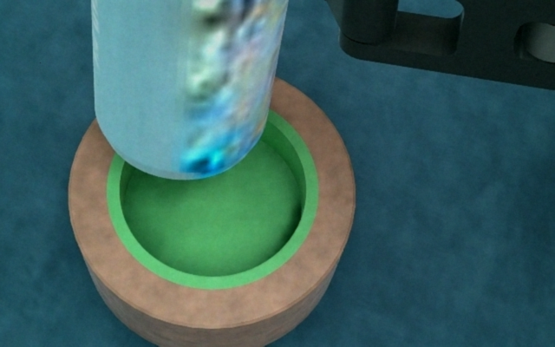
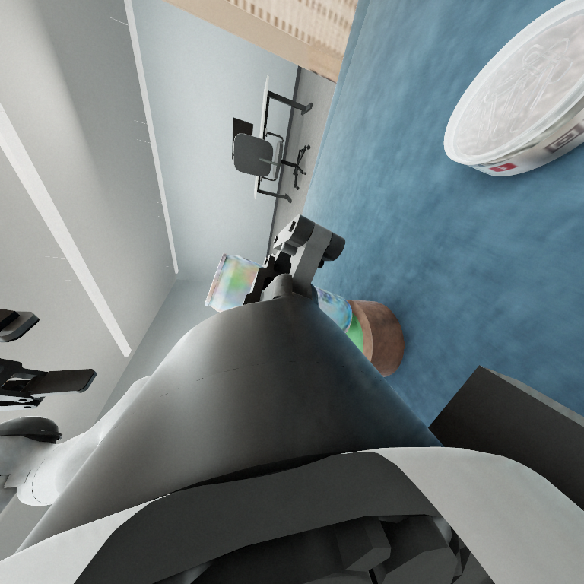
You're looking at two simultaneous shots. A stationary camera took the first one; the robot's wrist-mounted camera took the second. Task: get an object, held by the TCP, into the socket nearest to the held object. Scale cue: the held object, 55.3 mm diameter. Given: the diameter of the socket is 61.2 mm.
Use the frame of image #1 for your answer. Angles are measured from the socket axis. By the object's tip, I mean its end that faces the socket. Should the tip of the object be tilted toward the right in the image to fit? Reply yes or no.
yes

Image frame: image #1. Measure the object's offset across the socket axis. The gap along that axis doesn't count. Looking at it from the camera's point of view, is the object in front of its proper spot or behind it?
behind

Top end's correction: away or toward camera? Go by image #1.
toward

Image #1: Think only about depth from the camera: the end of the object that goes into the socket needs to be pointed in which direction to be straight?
Away from the camera

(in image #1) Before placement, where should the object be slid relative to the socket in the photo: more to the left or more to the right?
It should be slid more to the right.
